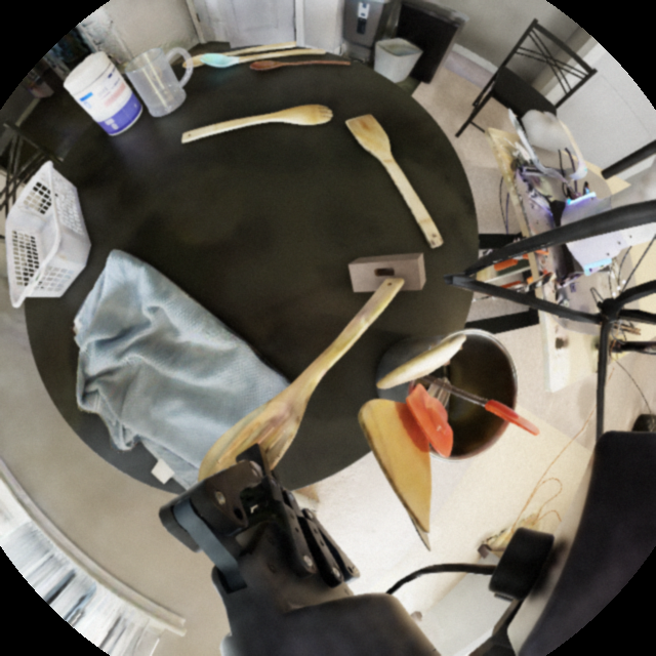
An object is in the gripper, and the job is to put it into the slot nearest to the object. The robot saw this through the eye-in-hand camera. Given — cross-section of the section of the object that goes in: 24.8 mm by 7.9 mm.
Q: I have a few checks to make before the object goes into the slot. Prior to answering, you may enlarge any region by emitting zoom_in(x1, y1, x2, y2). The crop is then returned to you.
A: zoom_in(350, 220, 460, 330)
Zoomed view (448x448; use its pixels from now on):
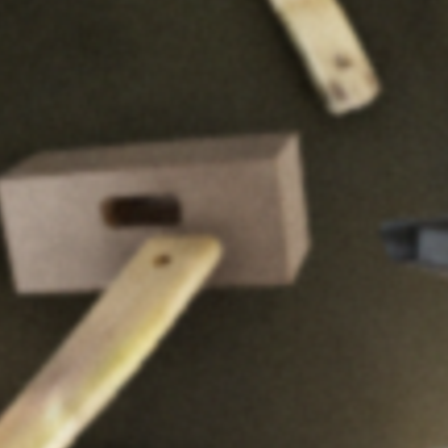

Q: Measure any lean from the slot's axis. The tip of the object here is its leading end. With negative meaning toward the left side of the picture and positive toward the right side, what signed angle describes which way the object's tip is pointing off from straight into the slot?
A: +7.6°

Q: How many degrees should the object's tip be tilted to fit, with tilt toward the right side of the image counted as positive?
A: -7.6°

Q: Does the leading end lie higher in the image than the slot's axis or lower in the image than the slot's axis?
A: Lower

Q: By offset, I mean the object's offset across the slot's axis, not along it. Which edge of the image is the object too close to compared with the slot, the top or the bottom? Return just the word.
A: bottom

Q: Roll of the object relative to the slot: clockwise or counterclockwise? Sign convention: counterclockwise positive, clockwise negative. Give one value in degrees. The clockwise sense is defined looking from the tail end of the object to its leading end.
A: 1.4

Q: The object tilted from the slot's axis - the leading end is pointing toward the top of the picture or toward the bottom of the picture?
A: Up

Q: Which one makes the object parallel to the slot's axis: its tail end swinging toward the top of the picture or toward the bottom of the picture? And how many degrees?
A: Up, 12.1°

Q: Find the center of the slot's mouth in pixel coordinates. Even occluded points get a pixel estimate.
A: (140, 211)

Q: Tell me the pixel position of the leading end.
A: (188, 244)

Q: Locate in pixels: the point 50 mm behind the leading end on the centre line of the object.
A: (115, 329)

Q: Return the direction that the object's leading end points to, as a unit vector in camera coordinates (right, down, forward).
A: [0.57, -0.58, 0.58]
